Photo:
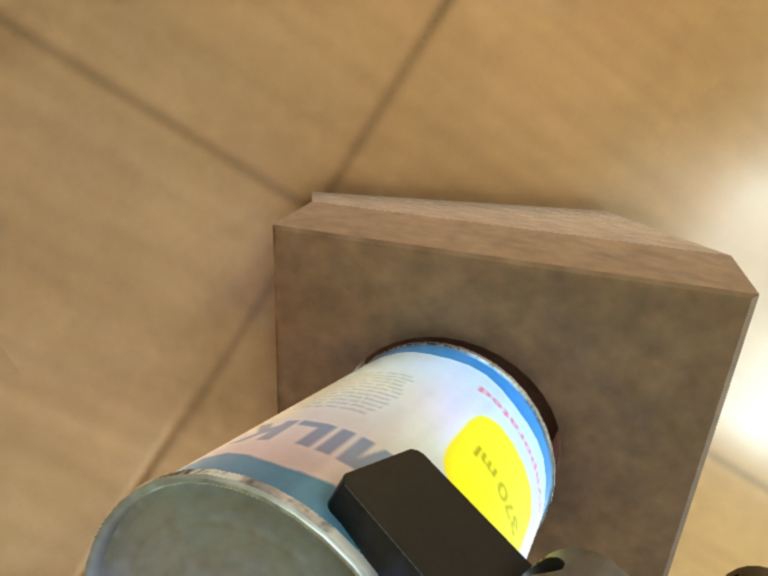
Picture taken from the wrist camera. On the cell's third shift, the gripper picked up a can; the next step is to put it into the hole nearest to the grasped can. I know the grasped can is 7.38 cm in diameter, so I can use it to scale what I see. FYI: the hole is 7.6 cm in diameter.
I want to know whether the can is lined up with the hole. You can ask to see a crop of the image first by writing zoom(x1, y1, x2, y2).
zoom(200, 106, 670, 576)
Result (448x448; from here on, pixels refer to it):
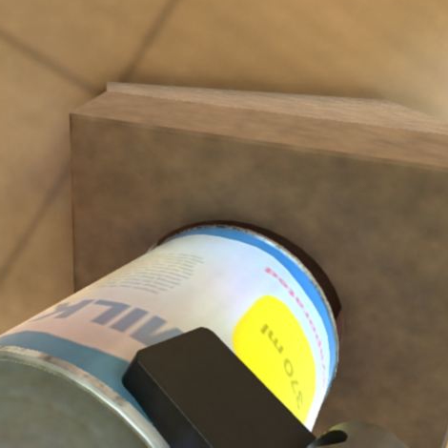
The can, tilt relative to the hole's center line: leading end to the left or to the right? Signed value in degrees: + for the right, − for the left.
11
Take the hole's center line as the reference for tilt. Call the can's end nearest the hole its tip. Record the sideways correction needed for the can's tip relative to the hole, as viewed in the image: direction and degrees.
Left, 11°
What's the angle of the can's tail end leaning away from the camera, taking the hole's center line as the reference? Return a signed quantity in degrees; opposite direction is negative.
-10
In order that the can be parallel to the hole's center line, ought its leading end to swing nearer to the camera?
yes
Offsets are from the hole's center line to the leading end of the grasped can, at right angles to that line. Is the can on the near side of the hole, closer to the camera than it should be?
Yes
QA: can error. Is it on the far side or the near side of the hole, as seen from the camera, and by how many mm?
Near side, 1.3 mm
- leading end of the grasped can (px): (226, 331)
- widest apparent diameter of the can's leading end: 227 px
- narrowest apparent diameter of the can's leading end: 190 px
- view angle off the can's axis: 31 deg
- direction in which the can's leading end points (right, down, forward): [0.42, -0.14, 0.90]
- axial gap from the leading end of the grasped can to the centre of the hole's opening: 10.1 mm
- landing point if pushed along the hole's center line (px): (232, 314)
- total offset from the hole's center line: 1.3 mm
